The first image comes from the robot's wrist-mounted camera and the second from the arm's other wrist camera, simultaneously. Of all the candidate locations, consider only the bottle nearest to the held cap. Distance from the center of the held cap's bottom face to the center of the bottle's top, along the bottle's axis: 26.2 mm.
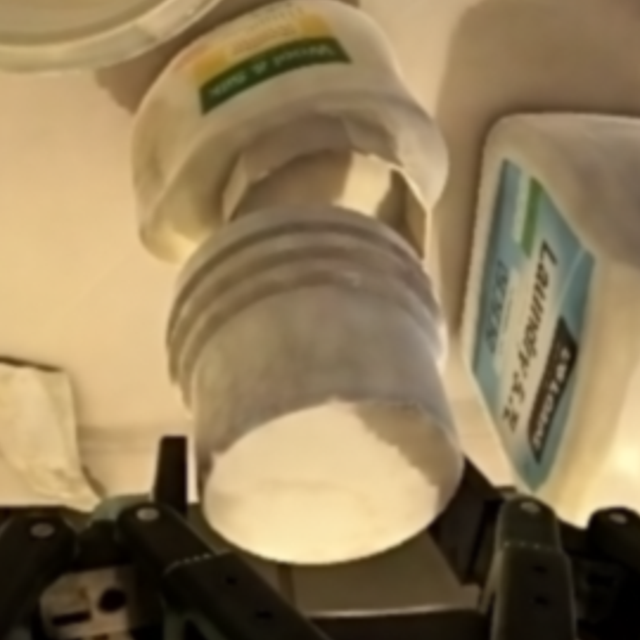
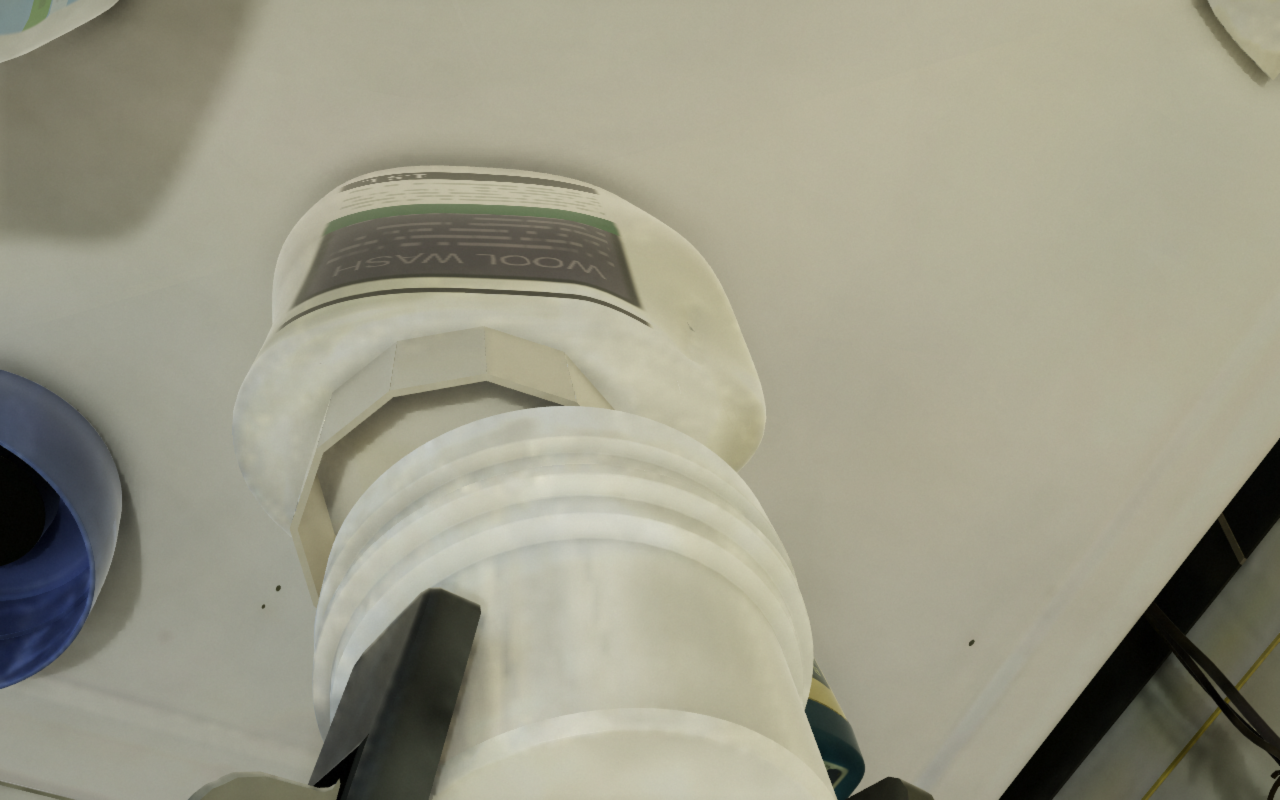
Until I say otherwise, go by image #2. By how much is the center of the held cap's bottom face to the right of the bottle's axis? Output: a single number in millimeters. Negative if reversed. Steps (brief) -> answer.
Leading end at x=559, y=602, bottle at x=473, y=535
Gap along the axis ≈ 26.2 mm
Pushed straight on, it lands at x=548, y=522
Its miss has a component of 75.5 px right
Scale that way ≈ 5.39 px/mm
Offset = 75.5 / 5.39 = 14.0 mm
Answer: 14.0

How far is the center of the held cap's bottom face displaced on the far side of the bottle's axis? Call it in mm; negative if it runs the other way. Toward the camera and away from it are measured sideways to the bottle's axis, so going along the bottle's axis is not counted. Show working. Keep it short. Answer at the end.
Image #2: leading end at x=559, y=602, bottle at x=473, y=535
Image #1: leading end at x=301, y=317, bottle at x=330, y=244
Let g be the gap along the axis, d the offset away from image #2's camera, and s the offset to the right in image #2
s ≈ 14.0 mm
In image #2 it looks 11.3 mm out along the axis: 0.51 g + 0.86 d - 0.06 s = 11.3
In image #1 it looks 17.4 mm out along the axis: 0.53 g - 0.83 d + 0.17 s = 17.4
Solving: g = 26.2 mm, d = -1.4 mm
Answer: -1.4
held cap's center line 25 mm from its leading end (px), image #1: x=313, y=376
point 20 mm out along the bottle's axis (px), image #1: x=340, y=280
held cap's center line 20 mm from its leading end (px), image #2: x=569, y=679
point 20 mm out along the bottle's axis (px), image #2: x=474, y=596
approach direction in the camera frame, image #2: [-0.15, -0.40, 0.91]
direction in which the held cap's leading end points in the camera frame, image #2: [-0.14, -0.39, 0.91]
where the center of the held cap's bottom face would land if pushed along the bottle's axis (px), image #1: x=292, y=267

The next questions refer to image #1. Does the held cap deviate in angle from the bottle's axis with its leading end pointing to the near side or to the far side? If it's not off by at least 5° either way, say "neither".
neither
